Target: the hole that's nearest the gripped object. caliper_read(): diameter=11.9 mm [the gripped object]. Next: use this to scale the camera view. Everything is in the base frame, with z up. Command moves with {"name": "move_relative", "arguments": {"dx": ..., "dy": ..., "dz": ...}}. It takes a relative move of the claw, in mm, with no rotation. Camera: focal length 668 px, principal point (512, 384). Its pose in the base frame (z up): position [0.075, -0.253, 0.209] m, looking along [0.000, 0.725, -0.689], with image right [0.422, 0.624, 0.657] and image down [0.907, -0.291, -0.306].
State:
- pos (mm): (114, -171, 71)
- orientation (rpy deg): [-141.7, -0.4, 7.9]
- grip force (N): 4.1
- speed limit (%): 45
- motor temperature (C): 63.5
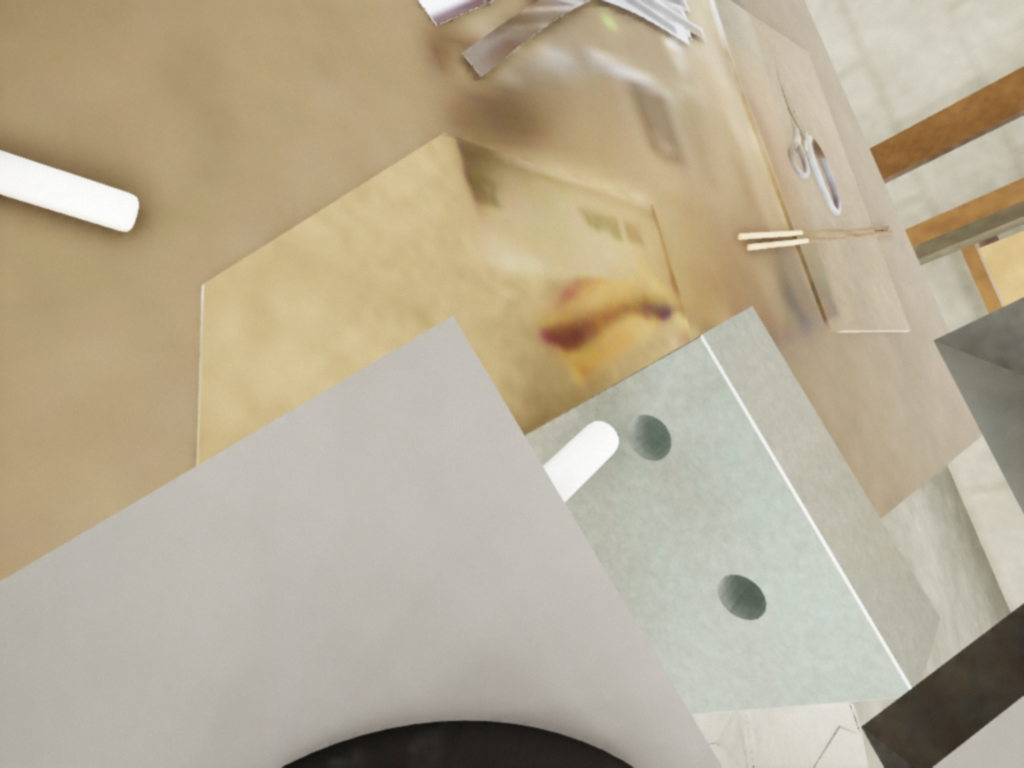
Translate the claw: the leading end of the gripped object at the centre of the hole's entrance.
{"name": "move_relative", "arguments": {"dx": 8, "dy": 17, "dz": 3}}

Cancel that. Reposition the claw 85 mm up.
{"name": "move_relative", "arguments": {"dx": 0, "dy": 0, "dz": 85}}
